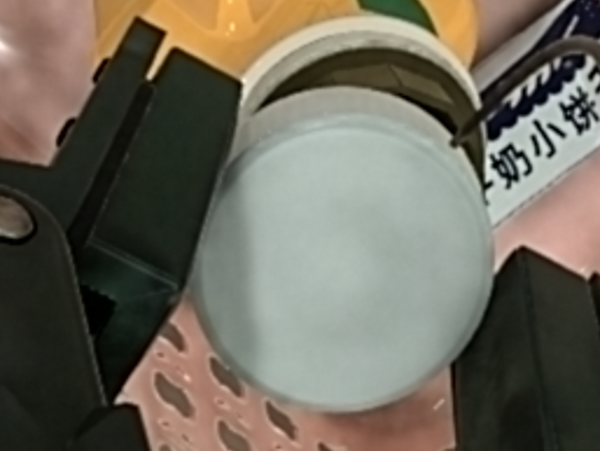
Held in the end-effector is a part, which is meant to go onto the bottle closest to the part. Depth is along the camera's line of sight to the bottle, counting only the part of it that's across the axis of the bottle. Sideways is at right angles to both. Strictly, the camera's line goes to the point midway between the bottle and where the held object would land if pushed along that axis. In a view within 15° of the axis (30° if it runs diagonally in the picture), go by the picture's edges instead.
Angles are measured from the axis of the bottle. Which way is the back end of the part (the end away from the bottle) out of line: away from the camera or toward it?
Toward it
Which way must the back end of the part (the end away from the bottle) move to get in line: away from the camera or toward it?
Away from the camera
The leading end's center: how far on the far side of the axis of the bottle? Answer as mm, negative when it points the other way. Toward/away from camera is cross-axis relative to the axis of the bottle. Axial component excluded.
-3.9
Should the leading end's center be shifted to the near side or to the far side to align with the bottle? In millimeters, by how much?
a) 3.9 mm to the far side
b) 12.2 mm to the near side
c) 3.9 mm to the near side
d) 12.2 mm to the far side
a
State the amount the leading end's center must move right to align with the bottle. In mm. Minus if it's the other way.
6.8
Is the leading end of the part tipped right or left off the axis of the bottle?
Right
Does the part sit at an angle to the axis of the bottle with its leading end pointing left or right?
Right
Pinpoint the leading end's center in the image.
(338, 231)
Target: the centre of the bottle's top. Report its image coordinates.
(376, 194)
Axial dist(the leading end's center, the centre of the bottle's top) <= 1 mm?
No
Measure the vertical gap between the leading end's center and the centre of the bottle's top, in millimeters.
9.7
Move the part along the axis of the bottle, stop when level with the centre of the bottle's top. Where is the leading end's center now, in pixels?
(322, 196)
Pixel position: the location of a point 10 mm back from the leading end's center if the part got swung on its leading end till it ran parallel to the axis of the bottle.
(357, 272)
